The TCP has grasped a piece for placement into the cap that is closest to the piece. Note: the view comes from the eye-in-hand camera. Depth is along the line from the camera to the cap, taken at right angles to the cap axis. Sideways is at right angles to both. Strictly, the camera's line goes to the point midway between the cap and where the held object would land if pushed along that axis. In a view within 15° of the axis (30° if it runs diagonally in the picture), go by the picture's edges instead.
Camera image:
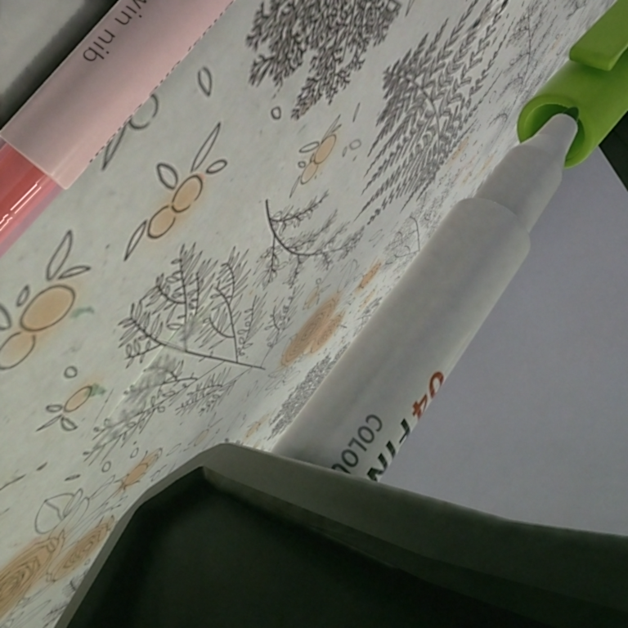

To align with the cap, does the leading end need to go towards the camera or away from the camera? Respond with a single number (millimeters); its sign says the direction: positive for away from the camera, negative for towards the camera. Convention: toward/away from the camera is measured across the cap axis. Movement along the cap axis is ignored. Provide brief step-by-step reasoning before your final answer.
Leading end at (576, 108), cap at (554, 133)
Gap along the axis ≈ 0.6 mm
Pushed straight in, it lands at (578, 106)
Its miss has a component of 36.2 px towards the camera
Scale that way ≈ 6.81 px/mm
Offset = 36.2 / 6.81 = 5.3 mm
So: 5.3
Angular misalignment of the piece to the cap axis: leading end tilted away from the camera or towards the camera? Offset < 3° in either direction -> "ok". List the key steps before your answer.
If it were straight, the piece would be seen about 33° from end-on
It's seen about 42° from end-on
Its tail end leans 42 - 33 = 9° away from the camera, so its leading end points towards the camera
So: Towards
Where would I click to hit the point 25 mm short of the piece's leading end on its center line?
(484, 238)
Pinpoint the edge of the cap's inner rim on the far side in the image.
(536, 152)
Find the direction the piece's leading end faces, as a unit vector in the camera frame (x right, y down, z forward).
[0.57, -0.72, 0.38]
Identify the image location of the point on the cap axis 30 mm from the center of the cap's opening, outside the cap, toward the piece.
(442, 253)
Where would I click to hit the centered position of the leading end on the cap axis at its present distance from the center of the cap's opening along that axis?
(552, 135)
